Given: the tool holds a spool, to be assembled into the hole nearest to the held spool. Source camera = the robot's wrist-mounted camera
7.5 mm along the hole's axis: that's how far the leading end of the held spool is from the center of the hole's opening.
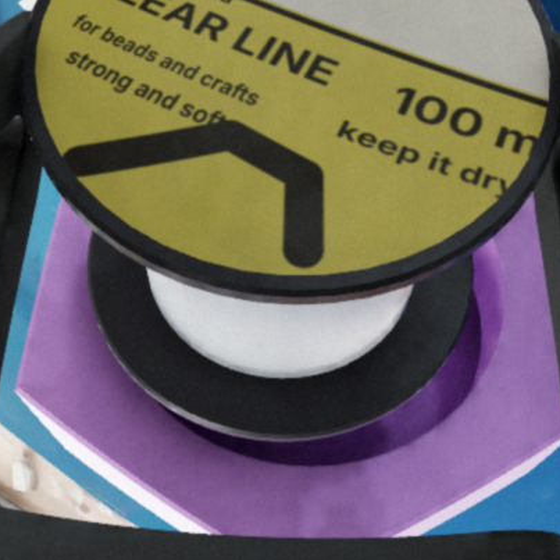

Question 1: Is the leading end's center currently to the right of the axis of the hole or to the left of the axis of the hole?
Left
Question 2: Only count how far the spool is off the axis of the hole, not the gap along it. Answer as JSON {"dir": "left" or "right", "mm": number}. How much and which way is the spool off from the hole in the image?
{"dir": "left", "mm": 5.3}
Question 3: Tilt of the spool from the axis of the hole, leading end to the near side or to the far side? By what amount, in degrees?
1° to the near side
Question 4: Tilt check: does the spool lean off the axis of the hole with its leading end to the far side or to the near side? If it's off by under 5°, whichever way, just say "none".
none
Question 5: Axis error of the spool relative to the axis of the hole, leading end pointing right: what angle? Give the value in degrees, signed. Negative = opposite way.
-1
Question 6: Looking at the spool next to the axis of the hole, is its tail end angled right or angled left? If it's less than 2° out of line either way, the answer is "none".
none
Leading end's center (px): (280, 263)
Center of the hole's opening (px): (309, 280)
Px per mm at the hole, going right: 5.4
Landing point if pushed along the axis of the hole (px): (280, 279)
